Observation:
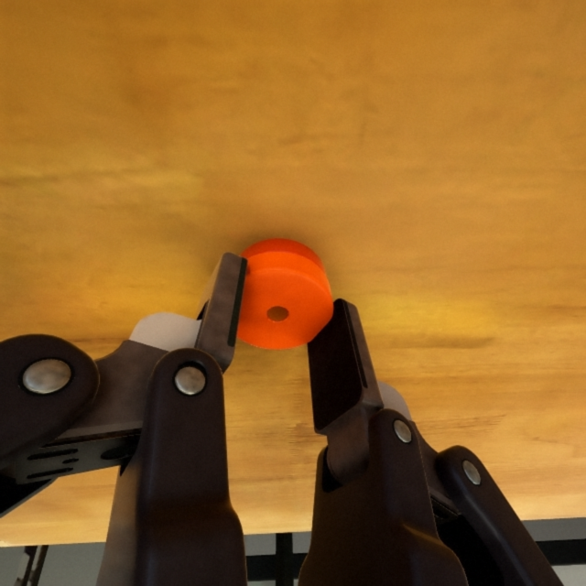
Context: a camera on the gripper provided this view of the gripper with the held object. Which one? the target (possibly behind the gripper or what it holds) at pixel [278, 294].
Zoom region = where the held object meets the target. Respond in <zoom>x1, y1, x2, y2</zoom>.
<zoom>190, 180, 410, 400</zoom>
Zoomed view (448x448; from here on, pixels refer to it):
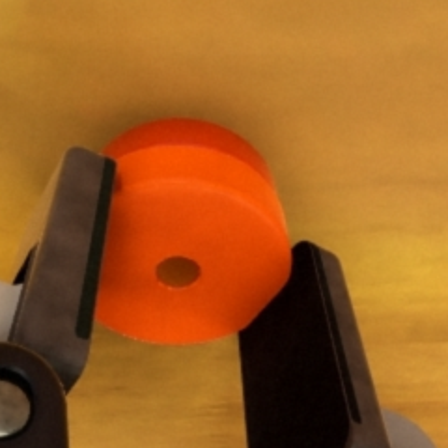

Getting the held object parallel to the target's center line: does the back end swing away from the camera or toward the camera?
toward

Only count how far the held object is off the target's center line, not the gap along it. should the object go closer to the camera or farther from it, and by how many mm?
farther from the camera, 3.2 mm

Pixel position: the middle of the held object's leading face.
[177, 233]

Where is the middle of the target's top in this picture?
[180, 232]

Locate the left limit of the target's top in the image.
[76, 231]

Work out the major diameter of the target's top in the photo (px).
204 px

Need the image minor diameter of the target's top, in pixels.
162 px

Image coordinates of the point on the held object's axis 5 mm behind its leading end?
[177, 253]

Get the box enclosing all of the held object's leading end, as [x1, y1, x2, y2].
[69, 142, 284, 306]

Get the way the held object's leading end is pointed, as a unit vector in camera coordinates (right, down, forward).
[-0.03, -0.65, 0.76]

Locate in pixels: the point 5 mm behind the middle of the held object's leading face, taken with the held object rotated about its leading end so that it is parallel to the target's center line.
[177, 252]

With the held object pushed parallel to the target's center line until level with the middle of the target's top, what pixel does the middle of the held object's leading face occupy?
[178, 218]
